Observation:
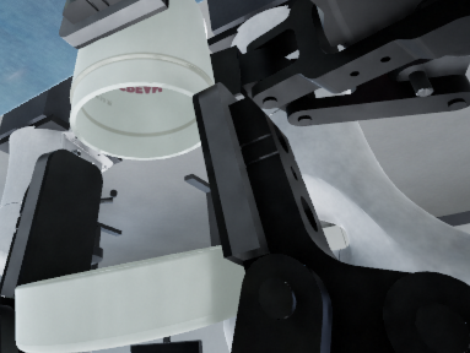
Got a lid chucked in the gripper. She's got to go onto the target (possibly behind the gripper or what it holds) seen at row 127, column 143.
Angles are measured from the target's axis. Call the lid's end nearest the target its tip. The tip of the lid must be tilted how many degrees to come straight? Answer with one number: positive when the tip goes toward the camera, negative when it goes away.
-14°
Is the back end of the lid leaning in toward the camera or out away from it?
away
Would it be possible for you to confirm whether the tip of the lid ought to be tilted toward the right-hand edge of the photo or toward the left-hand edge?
It ought to be tilted toward the right-hand edge.
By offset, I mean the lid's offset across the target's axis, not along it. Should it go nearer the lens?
No
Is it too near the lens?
Yes
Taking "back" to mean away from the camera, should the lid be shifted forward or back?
back
